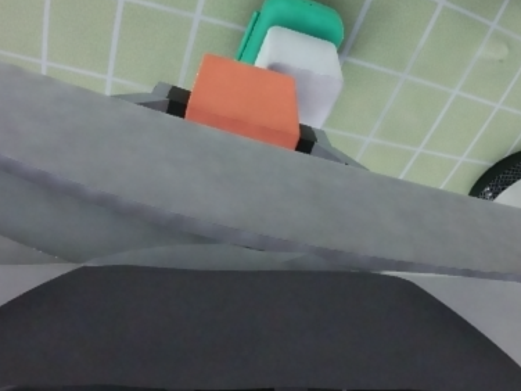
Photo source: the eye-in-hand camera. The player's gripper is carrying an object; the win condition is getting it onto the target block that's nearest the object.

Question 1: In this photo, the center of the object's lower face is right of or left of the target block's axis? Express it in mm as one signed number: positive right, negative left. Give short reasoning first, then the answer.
Leading end at (239, 103), target block at (293, 103)
Gap along the axis ≈ 4.3 mm
Pushed straight on, it lands at (239, 97)
Its miss has a component of 53.4 px left
Scale that way ≈ 2.52 px/mm
Offset = 53.4 / 2.52 = 21.2 mm
Answer: -21.2
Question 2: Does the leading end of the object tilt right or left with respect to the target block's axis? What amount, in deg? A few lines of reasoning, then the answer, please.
Leading end at (239, 103)
10 mm back along its center line: (236, 118)
If it were straight, that would be at (239, 118)
The difference has a component of 2.6 px left
At about 2.73 px/mm, that's 2.6 / 2.73 = 1.0 mm
Its back end leans asin(1.0 / 10) = 6° that way, so its leading end points right
Answer: 6° right
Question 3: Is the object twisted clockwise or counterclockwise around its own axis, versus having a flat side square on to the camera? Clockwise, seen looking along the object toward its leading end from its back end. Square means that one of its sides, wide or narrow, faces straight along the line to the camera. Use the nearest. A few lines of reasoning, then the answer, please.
Across its leading end, its midline runs from (196, 92) to (282, 113)
Square to the camera, that would run from (195, 95) to (283, 110)
So it's rolled about 5° clockwise
Answer: clockwise
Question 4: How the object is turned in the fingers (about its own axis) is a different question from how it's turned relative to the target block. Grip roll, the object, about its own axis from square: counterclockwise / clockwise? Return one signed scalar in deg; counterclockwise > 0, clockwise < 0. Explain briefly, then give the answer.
Across its leading end, its midline runs from (196, 92) to (282, 113)
Square in the fingers, that would run from (196, 89) to (281, 116)
So it's rolled about 4° counterclockwise
Answer: 4
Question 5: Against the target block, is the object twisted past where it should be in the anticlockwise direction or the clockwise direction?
anticlockwise
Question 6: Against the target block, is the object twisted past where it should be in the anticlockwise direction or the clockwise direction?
anticlockwise
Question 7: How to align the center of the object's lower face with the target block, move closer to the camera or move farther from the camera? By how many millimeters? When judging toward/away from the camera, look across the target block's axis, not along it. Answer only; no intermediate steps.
5.8 mm farther
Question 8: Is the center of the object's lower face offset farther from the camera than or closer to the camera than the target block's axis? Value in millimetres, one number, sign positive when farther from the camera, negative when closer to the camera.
-5.8
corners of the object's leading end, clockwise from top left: (204, 52), (296, 75), (270, 147), (189, 127)
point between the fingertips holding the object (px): (236, 124)
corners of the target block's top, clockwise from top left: (268, 58), (347, 81), (315, 142), (242, 124)
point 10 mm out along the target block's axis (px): (296, 118)
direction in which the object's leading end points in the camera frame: [0.01, -0.55, 0.84]
